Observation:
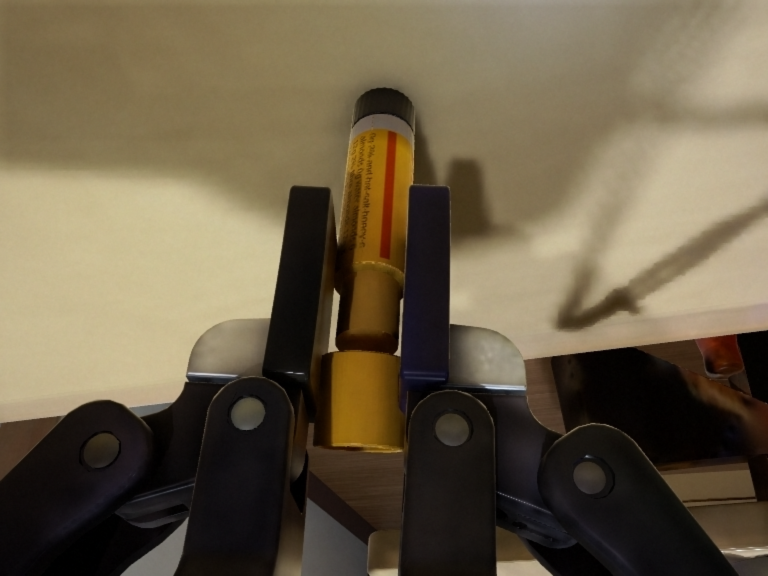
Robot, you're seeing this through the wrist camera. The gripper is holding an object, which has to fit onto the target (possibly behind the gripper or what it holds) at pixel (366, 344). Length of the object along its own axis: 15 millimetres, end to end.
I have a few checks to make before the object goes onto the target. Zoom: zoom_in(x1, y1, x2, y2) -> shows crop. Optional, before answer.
zoom_in(280, 270, 500, 490)
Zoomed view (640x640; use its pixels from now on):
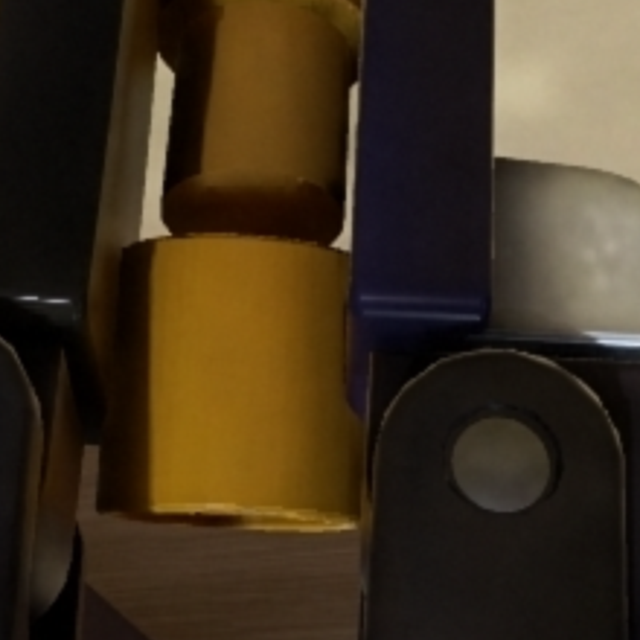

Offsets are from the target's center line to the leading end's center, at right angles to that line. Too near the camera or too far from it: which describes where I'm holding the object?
Too near the camera.

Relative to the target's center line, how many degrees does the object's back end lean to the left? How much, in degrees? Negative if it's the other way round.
-1.2

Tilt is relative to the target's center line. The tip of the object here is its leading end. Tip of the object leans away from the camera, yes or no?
No

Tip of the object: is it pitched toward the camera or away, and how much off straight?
Toward, 18.6°
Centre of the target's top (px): (252, 217)
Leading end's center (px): (243, 258)
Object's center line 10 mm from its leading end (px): (233, 428)
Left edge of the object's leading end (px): (114, 251)
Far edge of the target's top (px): (249, 263)
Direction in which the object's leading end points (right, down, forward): [0.04, -0.96, 0.29]
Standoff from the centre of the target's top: 5 mm
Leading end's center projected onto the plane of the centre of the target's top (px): (248, 188)
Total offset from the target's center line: 3 mm
